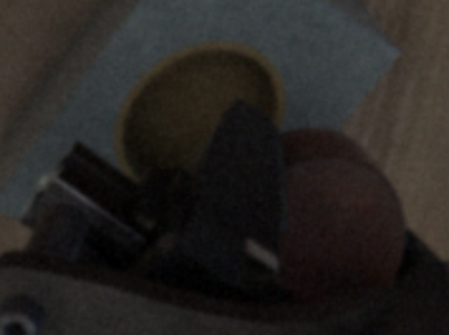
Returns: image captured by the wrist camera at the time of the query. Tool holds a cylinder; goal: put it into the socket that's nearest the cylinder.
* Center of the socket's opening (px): (200, 123)
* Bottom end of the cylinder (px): (294, 217)
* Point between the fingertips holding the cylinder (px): (308, 204)
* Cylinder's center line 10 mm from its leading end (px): (302, 239)
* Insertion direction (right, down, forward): [-0.19, -0.35, 0.92]
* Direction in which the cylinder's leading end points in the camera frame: [-0.11, -0.12, 0.99]
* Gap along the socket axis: 37.6 mm
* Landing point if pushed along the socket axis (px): (259, 121)
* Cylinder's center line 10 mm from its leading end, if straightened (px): (305, 249)

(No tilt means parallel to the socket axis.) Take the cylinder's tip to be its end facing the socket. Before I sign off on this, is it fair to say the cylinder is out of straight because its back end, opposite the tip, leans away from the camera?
No

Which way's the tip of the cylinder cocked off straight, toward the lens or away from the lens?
Away

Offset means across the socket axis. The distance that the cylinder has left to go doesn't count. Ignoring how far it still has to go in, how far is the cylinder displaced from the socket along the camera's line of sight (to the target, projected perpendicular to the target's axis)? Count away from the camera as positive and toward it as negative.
+4.6 mm

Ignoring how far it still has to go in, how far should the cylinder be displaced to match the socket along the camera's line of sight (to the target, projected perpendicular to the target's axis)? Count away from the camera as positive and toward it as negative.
-4.6 mm

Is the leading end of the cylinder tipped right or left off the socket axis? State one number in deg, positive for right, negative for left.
0
